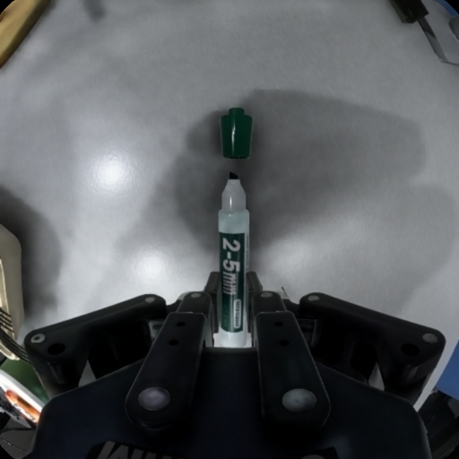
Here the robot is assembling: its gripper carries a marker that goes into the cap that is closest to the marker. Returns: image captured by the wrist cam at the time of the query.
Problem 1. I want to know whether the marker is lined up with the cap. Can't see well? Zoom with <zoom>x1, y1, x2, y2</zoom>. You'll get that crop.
<zoom>190, 130, 290, 230</zoom>
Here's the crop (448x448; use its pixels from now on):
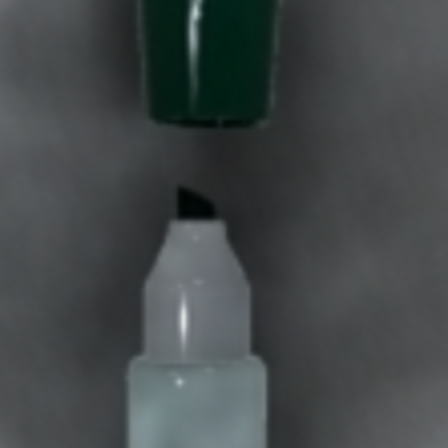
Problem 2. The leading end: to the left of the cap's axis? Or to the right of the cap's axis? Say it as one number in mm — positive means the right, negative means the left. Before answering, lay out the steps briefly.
Leading end at x=189, y=185, cap at x=208, y=123
Gap along the axis ≈ 7.9 mm
Pushed straight in, it lands at x=189, y=123
Its miss has a component of 18.7 px to the left
Scale that way ≈ 8.1 px/mm
Offset = 18.7 / 8.1 = 2.3 mm
Answer: -2.3
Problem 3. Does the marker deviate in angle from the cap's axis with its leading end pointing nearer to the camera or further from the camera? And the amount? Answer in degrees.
4° further
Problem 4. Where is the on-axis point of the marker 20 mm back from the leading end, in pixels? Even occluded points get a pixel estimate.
x=189, y=343
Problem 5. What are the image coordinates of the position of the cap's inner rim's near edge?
x=208, y=119
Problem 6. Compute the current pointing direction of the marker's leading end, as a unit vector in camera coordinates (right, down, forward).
[-0.01, -0.98, -0.18]
